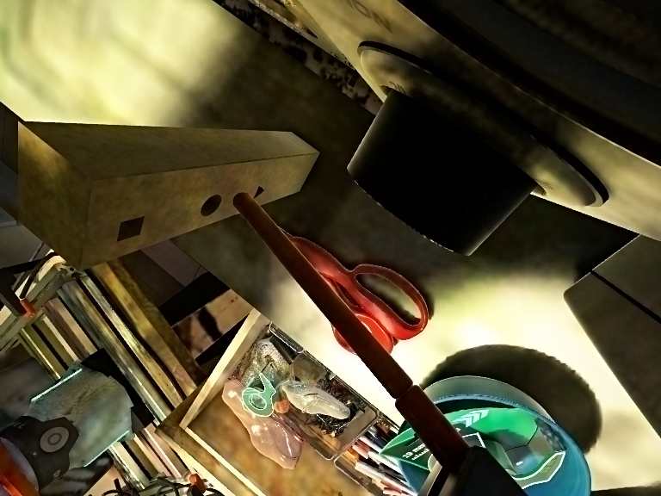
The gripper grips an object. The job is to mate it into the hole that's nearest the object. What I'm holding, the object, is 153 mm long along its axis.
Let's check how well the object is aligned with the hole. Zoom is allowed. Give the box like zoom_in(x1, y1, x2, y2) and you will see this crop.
zoom_in(170, 120, 330, 280)
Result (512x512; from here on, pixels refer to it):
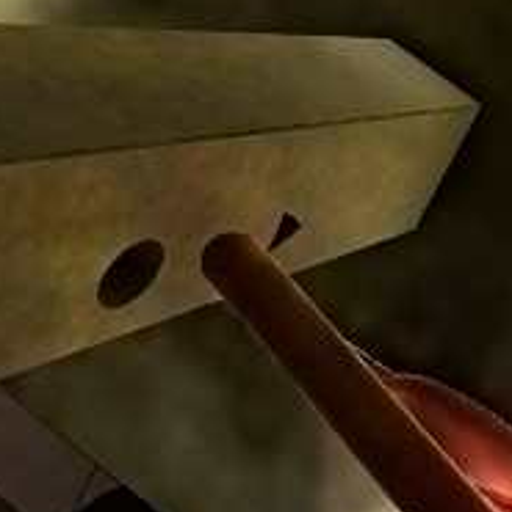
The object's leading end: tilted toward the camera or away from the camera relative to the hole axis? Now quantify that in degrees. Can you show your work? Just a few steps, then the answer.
If it were straight, the object would be seen about 66° from end-on
It's seen about 51° from end-on
Its back end leans 66 - 51 = 15° toward the camera, so its leading end points away from the camera
=> away, 15 degrees
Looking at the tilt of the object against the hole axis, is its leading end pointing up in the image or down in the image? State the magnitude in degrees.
up, 11 degrees
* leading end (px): (224, 251)
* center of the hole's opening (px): (131, 274)
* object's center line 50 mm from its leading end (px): (437, 504)
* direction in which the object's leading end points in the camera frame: [-0.63, -0.69, 0.36]
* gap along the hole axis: 8.3 mm
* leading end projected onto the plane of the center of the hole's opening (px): (179, 217)
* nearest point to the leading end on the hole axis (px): (176, 309)
